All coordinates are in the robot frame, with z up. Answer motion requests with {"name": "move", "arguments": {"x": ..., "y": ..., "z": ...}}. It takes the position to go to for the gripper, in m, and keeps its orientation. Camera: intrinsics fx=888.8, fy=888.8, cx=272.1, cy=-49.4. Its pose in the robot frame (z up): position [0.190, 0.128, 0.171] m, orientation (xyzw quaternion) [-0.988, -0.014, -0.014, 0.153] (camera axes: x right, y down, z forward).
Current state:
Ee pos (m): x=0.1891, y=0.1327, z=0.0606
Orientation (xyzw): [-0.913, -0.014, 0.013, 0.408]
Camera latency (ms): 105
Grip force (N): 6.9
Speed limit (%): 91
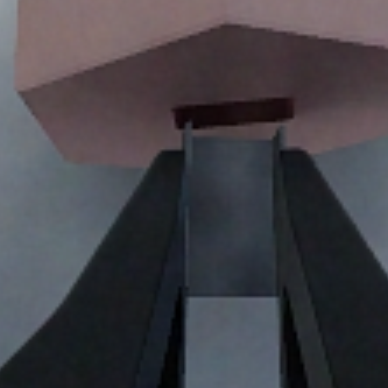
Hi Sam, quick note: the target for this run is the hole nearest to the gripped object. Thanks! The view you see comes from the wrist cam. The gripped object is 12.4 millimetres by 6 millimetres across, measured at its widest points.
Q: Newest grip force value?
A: 6.9 N

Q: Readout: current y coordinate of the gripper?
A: 0.1327 m

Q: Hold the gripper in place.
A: {"name": "move", "arguments": {"x": 0.1891, "y": 0.1327, "z": 0.0606}}
